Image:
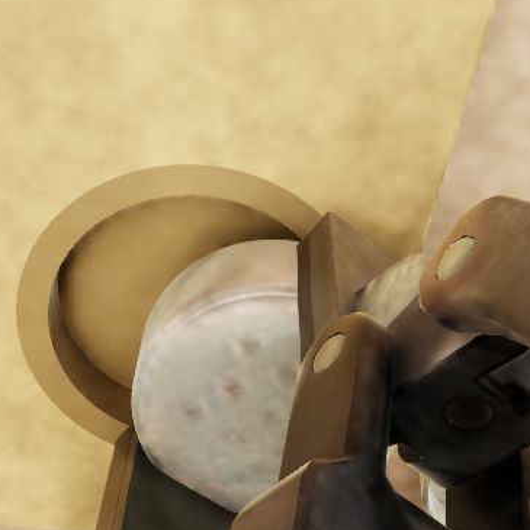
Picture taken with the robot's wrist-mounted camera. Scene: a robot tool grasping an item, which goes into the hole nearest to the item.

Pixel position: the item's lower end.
(270, 354)

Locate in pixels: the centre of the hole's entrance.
(193, 325)

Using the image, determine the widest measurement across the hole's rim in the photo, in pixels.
288 px

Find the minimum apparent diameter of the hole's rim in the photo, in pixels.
243 px

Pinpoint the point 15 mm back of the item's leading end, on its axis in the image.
(271, 408)

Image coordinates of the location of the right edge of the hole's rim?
(338, 331)

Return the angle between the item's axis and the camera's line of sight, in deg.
32°

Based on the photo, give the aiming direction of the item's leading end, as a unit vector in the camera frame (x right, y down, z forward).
[-0.05, -0.48, 0.88]

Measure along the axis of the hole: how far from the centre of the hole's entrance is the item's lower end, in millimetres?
5 mm

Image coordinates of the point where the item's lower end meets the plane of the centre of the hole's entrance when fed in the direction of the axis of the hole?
(270, 337)

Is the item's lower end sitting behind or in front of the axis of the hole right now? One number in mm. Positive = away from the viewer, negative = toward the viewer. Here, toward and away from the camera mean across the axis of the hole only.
2

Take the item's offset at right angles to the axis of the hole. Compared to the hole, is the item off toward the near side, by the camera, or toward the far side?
Toward the far side, 2 mm.

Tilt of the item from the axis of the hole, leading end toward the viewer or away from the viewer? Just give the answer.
Away

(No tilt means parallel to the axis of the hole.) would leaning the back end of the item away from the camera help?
yes
